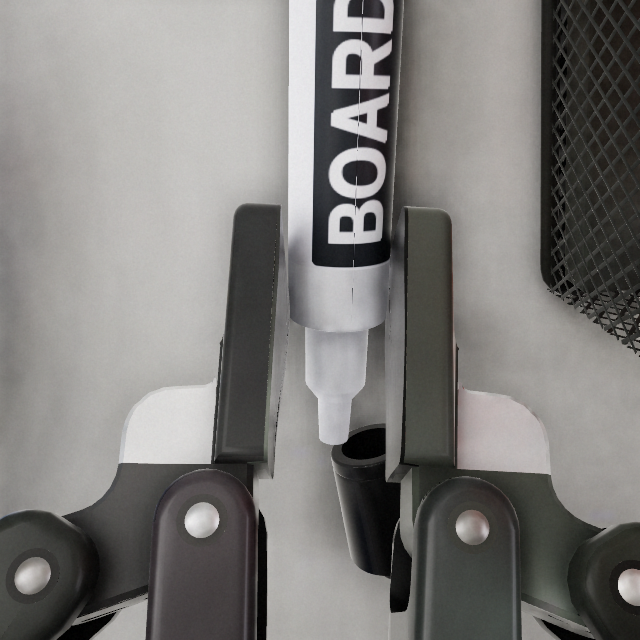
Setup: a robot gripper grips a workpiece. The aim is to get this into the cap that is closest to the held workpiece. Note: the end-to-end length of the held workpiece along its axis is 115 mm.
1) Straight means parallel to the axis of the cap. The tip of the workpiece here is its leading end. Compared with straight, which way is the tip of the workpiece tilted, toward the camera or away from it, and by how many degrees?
Away from the camera, 2.1°
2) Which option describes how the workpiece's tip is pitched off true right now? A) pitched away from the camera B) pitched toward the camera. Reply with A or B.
A
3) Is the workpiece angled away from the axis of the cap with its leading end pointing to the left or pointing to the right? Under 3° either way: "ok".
left
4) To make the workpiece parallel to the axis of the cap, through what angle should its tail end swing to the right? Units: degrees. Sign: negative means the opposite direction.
-15.3
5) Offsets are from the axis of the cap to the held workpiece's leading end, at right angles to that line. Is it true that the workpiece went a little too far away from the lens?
No
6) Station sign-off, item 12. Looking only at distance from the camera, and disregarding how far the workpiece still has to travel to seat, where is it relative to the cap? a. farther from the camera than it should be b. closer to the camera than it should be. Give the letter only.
b
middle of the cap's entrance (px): (370, 443)
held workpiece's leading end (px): (333, 442)
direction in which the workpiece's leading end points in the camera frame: [-0.02, 0.94, 0.33]
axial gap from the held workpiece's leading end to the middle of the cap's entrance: 3 mm
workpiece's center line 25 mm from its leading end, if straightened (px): (297, 314)
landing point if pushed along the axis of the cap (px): (337, 458)
